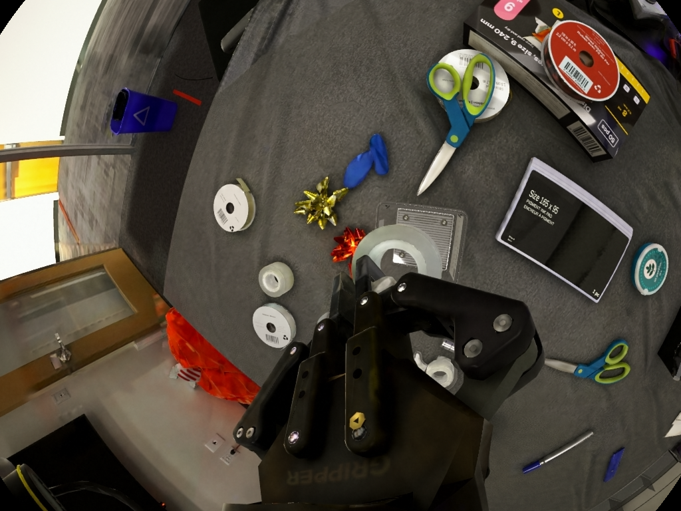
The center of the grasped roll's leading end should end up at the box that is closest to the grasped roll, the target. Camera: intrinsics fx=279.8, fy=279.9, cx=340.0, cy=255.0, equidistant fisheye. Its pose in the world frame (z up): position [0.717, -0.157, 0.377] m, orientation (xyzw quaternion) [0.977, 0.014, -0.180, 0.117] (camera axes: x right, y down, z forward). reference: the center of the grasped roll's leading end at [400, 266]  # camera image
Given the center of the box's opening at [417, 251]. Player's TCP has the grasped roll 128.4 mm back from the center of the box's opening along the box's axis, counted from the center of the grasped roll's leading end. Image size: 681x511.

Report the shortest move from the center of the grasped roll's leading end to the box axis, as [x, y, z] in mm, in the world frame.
[-0.7, -17.9, 0.0]
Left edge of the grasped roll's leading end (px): [360, 262]
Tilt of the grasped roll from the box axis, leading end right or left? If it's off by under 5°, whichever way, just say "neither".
neither
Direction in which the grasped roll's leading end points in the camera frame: [0.37, -0.13, 0.92]
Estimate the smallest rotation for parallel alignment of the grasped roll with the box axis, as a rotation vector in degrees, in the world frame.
[6, 1, 0]
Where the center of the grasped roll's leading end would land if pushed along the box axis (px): [418, 234]
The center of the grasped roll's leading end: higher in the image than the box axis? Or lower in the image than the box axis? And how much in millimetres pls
Higher, 18 mm
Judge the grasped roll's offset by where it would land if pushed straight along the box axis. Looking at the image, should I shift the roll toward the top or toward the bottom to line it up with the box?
Shift it toward the bottom of the image.
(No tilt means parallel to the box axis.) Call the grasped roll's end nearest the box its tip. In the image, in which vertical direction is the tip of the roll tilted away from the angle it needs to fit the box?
Down
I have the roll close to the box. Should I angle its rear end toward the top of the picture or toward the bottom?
Bottom
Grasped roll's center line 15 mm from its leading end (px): [396, 270]
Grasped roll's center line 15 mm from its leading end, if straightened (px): [396, 272]
